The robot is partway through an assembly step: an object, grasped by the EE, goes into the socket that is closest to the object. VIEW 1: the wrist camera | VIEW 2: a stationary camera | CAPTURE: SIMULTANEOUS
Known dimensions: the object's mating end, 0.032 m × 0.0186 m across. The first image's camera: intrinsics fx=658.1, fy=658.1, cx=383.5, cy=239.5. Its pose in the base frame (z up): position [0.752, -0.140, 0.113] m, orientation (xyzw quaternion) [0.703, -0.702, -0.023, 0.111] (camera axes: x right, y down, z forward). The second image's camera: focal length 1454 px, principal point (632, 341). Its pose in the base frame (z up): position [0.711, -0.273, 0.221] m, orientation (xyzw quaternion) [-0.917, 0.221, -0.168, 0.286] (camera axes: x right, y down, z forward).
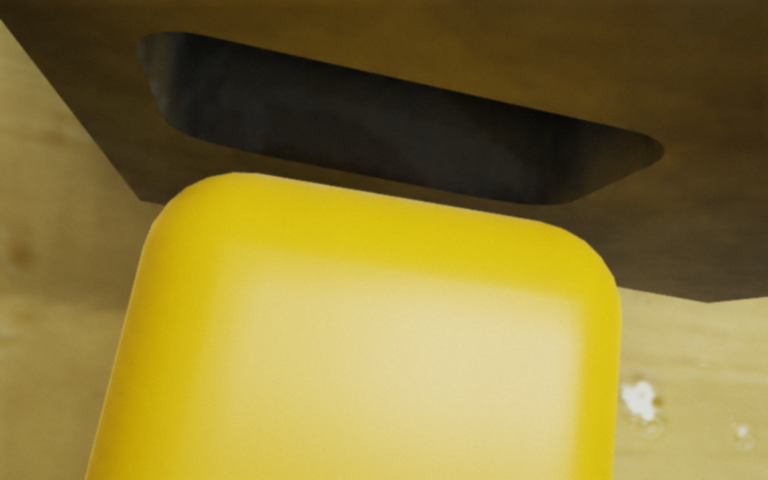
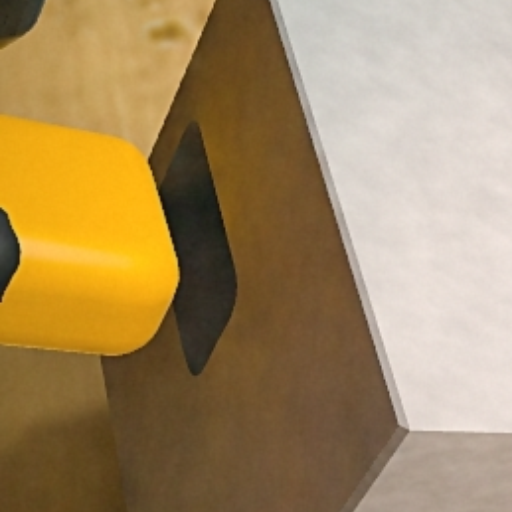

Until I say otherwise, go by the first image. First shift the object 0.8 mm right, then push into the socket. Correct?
Not yet. That move goes the wrong way. Tilt the object's back end 3° farther from the camera, pivoting on its leading end. Twist it 7° clockwise, as seen from its back end. Move the object 0.8 mm left. Then slide it straight in.

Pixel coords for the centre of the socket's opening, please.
(393, 140)

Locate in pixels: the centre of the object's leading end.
(393, 214)

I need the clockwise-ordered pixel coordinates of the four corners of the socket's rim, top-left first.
(122, 17), (694, 144), (551, 212), (170, 137)

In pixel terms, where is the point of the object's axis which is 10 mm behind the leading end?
(371, 357)

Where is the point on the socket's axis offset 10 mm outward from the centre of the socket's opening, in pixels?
(372, 278)

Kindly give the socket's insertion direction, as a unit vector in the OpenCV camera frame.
[0.14, -0.97, 0.19]

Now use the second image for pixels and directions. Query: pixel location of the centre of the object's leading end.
(154, 249)

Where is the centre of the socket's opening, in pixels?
(193, 247)

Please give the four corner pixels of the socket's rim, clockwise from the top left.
(194, 107), (241, 295), (191, 391), (151, 206)

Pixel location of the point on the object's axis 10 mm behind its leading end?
(77, 238)

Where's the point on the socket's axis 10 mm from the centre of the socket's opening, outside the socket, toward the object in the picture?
(117, 240)

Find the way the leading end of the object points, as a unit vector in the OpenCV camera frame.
[0.78, 0.11, 0.62]

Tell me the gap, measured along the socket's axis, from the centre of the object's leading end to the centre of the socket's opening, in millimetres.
5.2

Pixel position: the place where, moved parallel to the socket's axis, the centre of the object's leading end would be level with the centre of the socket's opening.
(193, 253)

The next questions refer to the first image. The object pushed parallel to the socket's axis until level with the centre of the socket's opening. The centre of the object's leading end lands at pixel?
(403, 143)
